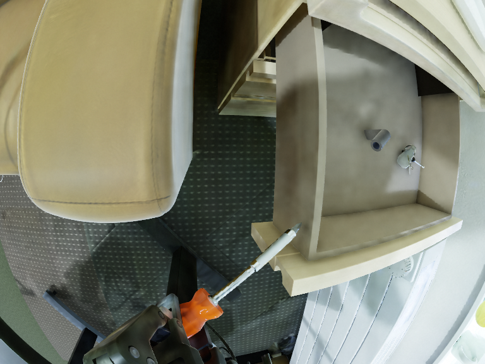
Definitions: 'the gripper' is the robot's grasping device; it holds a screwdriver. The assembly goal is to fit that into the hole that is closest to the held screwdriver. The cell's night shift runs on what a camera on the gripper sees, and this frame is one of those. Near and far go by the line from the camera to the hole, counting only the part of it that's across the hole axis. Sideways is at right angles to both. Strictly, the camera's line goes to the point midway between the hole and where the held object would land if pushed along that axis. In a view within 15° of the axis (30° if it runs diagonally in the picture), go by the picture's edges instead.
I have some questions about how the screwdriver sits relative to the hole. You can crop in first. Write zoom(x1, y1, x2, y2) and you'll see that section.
zoom(240, 110, 410, 280)
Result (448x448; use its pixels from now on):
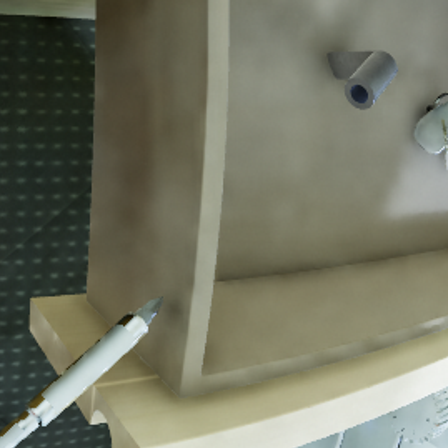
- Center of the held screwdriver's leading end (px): (163,297)
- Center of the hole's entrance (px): (359,94)
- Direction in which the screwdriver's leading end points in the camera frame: [0.76, -0.57, 0.31]
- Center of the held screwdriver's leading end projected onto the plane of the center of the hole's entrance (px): (357,96)
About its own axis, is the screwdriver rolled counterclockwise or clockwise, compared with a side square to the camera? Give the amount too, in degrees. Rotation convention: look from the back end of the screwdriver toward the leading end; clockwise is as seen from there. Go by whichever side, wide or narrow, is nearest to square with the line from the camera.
16° counterclockwise
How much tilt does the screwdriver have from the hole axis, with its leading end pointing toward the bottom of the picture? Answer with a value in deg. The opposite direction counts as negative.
-1
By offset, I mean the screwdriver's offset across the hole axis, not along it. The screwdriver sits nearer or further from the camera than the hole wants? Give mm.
Further, 2.0 mm.
